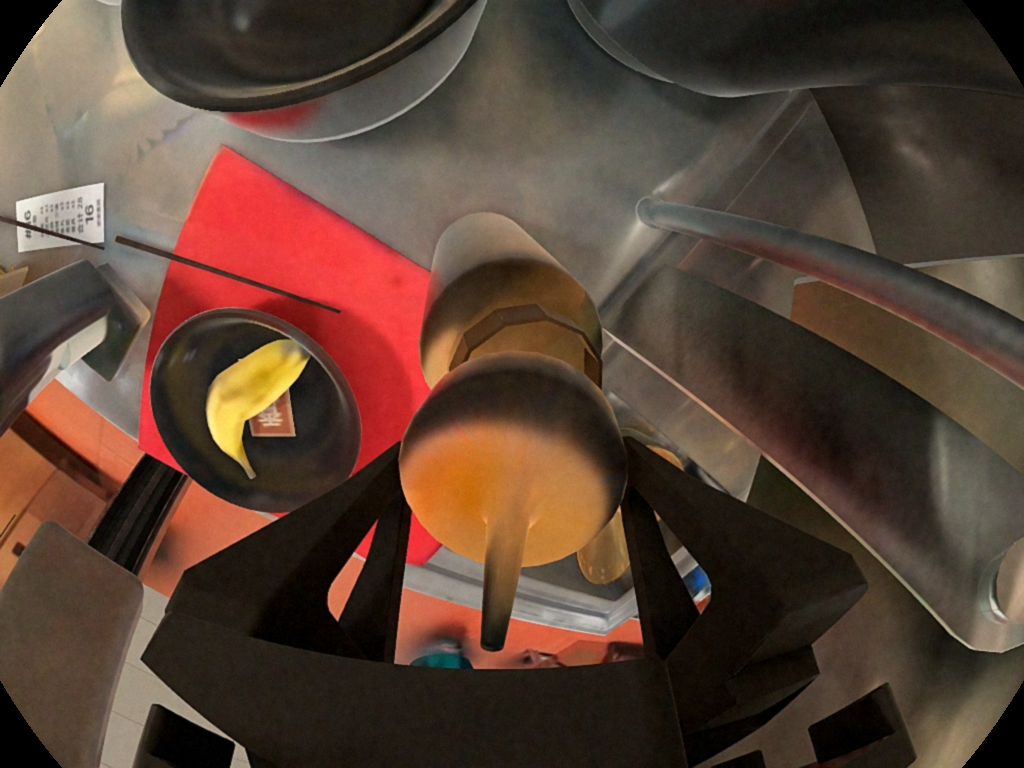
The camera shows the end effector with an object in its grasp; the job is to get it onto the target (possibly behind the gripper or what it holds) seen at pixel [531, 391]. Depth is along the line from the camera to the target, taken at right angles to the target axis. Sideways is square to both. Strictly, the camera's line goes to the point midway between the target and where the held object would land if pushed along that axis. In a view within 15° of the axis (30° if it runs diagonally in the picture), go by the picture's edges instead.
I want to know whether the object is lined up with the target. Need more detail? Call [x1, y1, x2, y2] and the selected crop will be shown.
[190, 110, 720, 640]
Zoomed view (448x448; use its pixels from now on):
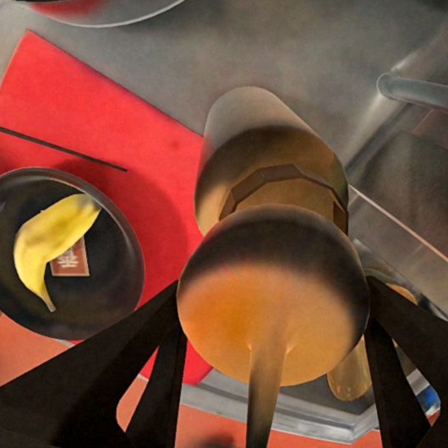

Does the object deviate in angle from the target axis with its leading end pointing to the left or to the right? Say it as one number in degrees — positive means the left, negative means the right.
-8

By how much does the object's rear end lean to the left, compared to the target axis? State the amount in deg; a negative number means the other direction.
8

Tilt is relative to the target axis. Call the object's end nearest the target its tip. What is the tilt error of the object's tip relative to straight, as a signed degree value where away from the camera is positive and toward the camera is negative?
+13°

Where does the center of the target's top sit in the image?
[288, 237]

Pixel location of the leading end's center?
[276, 289]

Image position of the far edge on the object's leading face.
[303, 353]

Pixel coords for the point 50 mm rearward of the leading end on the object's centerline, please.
[276, 393]

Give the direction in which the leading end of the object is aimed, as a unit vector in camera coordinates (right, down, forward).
[0.01, -0.33, 0.94]

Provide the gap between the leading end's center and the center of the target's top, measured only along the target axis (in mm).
27.6 mm

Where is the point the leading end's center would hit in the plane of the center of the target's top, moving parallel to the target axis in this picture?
[261, 249]

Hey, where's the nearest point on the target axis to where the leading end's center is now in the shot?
[308, 275]
